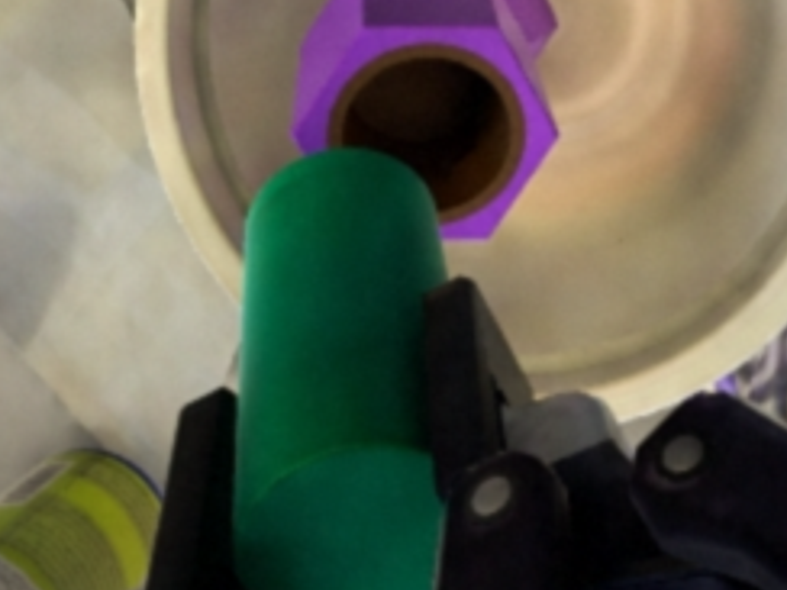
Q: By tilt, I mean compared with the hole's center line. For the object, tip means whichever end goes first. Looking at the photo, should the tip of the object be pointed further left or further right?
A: It should be pointed further right.
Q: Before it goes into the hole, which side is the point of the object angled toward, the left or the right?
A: It's angled toward the left.
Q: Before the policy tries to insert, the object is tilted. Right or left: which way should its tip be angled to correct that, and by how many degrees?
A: Right, 3 degrees
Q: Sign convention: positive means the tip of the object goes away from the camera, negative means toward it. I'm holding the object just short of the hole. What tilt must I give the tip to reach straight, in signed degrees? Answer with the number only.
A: 6
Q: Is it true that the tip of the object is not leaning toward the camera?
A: No
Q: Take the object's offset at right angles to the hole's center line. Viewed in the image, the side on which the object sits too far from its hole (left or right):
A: Left
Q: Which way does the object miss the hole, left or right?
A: left
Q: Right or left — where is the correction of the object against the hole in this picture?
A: Right
